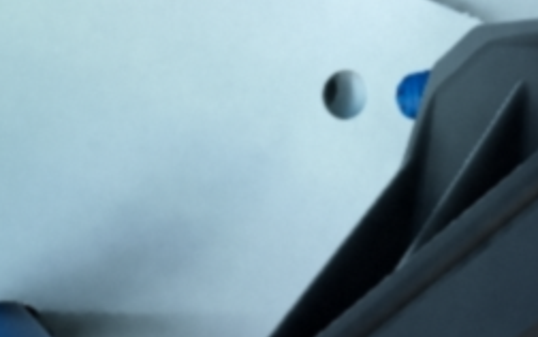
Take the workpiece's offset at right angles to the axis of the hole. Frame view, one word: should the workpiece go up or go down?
down
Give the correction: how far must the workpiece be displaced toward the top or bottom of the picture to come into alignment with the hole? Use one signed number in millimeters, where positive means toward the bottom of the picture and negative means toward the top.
+1.7 mm
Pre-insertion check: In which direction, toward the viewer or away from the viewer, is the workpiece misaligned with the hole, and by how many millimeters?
Away from the viewer, 3.2 mm
